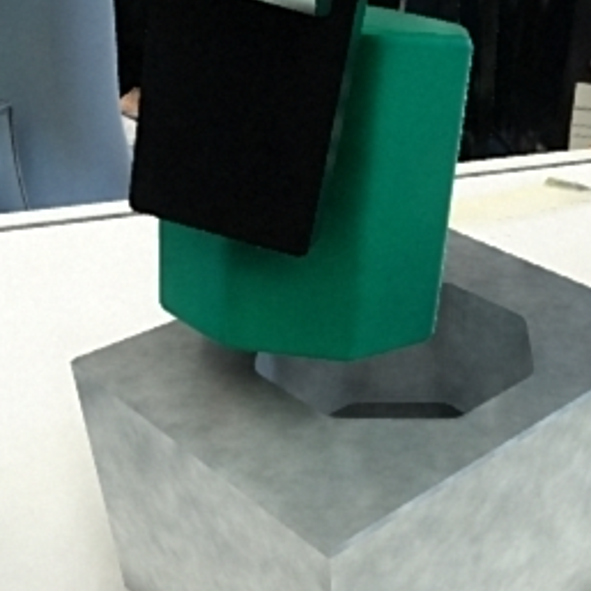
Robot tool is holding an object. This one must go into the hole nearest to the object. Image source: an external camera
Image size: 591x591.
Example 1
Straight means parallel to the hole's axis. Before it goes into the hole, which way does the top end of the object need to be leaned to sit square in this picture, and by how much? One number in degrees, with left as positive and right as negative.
7°
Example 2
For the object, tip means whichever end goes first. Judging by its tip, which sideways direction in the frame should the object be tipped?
Right
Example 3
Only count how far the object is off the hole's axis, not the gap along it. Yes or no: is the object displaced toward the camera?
No
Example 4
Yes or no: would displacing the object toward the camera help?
Yes
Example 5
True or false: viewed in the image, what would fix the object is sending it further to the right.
True
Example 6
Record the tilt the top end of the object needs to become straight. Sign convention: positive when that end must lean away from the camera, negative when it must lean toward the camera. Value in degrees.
-7°
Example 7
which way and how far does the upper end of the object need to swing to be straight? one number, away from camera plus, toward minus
-7°
